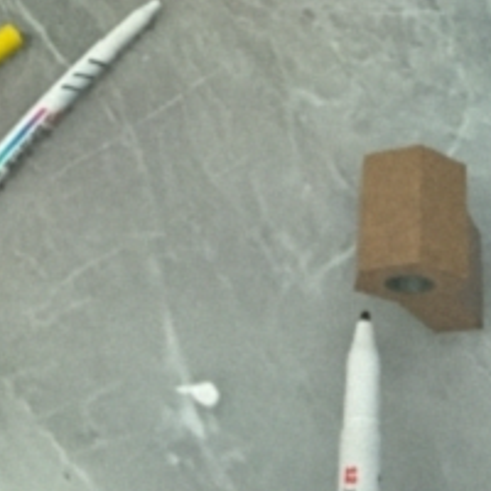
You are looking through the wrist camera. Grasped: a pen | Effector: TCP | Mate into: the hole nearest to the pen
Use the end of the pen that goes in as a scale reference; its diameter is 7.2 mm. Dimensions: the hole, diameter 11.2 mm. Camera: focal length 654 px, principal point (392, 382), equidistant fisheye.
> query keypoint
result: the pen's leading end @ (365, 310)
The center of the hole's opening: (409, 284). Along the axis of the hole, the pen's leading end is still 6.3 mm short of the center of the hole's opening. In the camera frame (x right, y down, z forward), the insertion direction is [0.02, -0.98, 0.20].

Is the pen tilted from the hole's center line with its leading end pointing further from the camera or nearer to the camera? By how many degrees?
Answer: 11° further

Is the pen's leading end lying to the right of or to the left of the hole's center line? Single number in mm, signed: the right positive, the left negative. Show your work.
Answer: Leading end at (365, 310), hole at (409, 284)
Gap along the axis ≈ 6.3 mm
Pushed straight in, it lands at (366, 287)
Its miss has a component of 42.7 px to the left
Scale that way ≈ 3.86 px/mm
Offset = 42.7 / 3.86 = 11.1 mm
So: -11.1

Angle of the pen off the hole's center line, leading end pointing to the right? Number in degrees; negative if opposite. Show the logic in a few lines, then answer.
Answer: Leading end at (365, 310)
30 mm back along its center line: (361, 420)
If it were straight, that would be at (361, 425)
The difference has a component of 0.6 px to the right
At about 4.08 px/mm, that's 0.6 / 4.08 = 0.1 mm
Its back end leans asin(0.1 / 30) = 0° that way
So: 0
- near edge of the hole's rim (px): (410, 276)
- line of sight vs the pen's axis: 61°
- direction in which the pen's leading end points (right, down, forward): [0.02, -0.92, 0.38]
